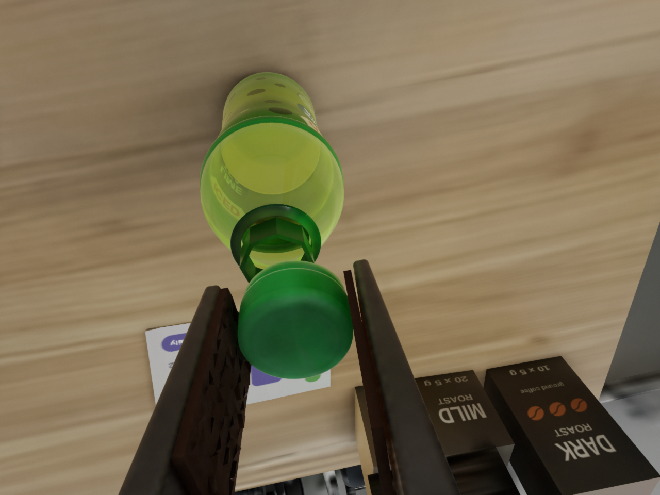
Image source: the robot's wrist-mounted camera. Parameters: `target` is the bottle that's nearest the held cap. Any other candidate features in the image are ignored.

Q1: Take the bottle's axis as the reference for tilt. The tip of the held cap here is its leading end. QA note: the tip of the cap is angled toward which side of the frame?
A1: Right
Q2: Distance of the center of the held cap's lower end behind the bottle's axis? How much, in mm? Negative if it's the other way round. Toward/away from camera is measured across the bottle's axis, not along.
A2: -2.4
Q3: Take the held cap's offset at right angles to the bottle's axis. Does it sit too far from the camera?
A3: No.
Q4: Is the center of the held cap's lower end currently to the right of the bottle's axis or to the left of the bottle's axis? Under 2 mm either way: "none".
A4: right
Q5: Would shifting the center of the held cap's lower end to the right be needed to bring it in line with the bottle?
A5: no
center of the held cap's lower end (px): (295, 303)
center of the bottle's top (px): (277, 266)
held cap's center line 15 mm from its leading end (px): (296, 341)
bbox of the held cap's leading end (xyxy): [242, 260, 346, 341]
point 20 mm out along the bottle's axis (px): (279, 304)
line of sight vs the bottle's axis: 34°
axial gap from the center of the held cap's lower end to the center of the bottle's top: 23.1 mm
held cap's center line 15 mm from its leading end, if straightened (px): (299, 341)
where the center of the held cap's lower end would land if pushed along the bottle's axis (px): (290, 259)
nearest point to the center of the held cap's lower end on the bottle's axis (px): (279, 311)
